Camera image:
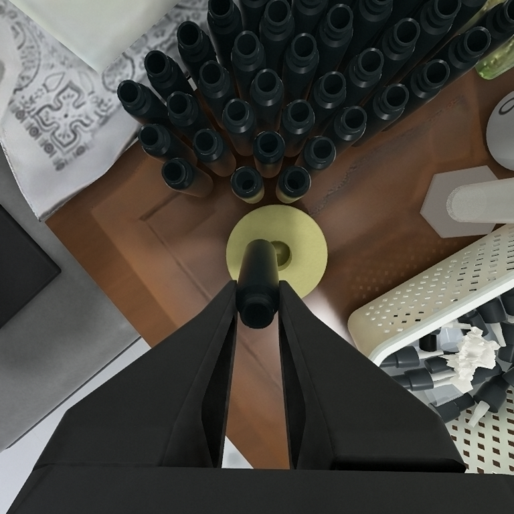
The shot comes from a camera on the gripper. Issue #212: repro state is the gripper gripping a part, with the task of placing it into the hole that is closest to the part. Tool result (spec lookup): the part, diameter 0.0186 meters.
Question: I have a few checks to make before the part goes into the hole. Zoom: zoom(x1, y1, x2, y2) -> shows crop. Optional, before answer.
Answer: zoom(210, 200, 330, 320)
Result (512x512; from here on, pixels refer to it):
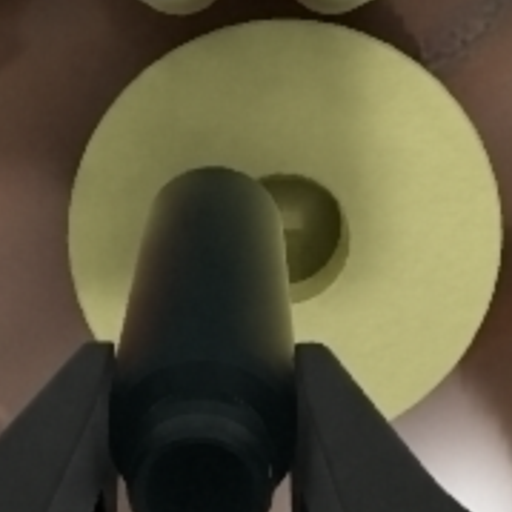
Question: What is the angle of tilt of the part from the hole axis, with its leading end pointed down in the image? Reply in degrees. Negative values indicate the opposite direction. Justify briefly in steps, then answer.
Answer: Leading end at (213, 230)
50 mm back along its center line: (203, 413)
If it were straight, that would be at (196, 304)
The difference has a component of 112.4 px down in the image
At about 10.26 px/mm, that's 112.4 / 10.26 = 11.0 mm
Its tail end leans asin(11.0 / 50) = 13° that way, so its leading end points up in the image
Final answer: -13
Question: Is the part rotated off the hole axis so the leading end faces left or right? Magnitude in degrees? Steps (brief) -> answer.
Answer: Leading end at (213, 230)
50 mm back along its center line: (203, 413)
If it were straight, that would be at (196, 304)
The difference has a component of 6.4 px right
At about 10.53 px/mm, that's 6.4 / 10.53 = 0.6 mm
Its tail end leans asin(0.6 / 50) = 1° that way, so its leading end points left
Final answer: left, 1°
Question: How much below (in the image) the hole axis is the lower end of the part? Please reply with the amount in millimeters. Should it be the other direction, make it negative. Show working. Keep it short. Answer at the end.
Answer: Leading end at (213, 230), hole at (283, 239)
Gap along the axis ≈ 25.9 mm
Pushed straight in, it lands at (218, 207)
Its miss has a component of 31.8 px up in the image
Scale that way ≈ 6.26 px/mm
Offset = 31.8 / 6.26 = 5.1 mm
Final answer: -5.1
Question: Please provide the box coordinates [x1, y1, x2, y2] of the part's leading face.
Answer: [145, 164, 282, 293]
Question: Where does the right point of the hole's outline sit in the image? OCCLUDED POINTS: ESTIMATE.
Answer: (350, 240)
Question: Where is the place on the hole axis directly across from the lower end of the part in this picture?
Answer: (288, 267)
